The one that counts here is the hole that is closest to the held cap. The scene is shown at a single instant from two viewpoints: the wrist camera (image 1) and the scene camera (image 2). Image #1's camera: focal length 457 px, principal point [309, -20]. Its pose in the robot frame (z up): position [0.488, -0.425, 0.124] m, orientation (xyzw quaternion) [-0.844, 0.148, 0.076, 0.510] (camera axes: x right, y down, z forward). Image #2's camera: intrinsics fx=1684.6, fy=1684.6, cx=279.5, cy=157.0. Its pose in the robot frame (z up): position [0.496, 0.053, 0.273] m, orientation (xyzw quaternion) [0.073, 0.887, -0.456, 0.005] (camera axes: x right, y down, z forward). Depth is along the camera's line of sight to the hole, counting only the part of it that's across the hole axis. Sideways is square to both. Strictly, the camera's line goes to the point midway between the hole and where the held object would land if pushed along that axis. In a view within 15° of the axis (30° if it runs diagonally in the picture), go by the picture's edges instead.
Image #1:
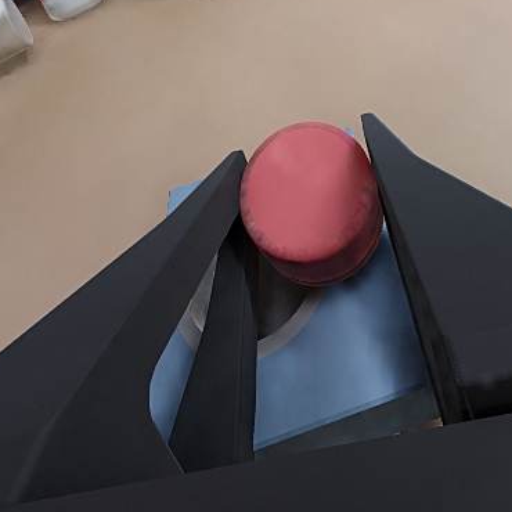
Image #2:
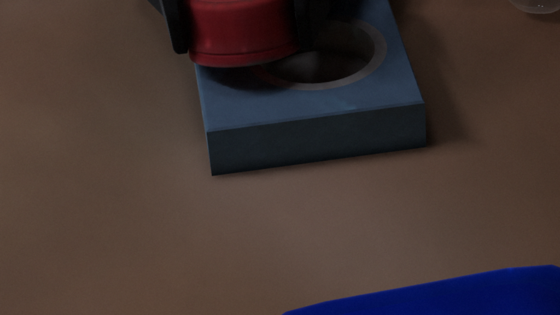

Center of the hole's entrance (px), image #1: [252, 264]
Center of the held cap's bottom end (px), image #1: [319, 210]
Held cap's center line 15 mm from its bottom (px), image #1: [306, 187]
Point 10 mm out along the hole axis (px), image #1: [237, 241]
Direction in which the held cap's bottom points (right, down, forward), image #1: [0.21, 0.70, 0.68]
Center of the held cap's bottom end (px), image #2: [246, 49]
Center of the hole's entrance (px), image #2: [315, 50]
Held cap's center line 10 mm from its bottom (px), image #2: [241, 15]
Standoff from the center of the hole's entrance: 6 mm
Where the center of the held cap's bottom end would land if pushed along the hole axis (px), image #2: [247, 66]
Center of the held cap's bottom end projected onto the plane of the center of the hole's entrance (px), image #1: [325, 224]
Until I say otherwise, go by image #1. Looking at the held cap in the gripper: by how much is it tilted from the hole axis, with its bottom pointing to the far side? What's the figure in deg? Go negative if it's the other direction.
15
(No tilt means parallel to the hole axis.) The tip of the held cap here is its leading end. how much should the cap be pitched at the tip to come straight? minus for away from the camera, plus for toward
+15°
